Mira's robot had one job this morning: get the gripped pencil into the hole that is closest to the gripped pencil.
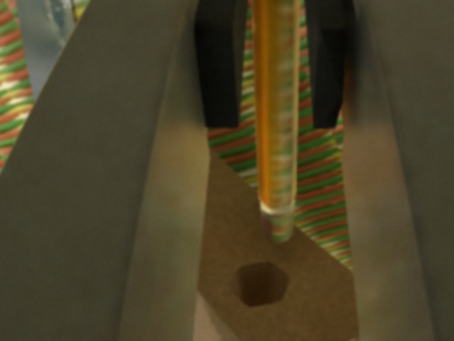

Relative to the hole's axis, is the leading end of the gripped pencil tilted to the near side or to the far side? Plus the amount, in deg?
4° to the far side

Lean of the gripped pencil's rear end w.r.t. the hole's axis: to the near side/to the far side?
near side

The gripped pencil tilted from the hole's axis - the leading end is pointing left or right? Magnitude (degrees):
0°

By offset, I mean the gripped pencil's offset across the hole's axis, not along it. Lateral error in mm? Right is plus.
4.5 mm

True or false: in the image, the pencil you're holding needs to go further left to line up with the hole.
True

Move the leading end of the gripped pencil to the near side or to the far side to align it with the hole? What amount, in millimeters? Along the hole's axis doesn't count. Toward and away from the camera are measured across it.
9.9 mm to the near side

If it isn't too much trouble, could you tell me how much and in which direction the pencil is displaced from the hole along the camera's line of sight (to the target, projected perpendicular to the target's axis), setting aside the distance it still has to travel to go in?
9.9 mm away from the camera

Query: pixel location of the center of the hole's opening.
(259, 283)

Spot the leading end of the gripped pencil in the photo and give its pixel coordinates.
(277, 233)

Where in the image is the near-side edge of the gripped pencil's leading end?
(278, 245)

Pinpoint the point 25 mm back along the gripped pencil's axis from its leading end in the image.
(277, 160)

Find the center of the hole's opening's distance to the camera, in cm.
12.7 cm

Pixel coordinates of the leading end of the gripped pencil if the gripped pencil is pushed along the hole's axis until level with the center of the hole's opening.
(278, 250)

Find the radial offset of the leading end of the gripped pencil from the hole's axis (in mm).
10.9
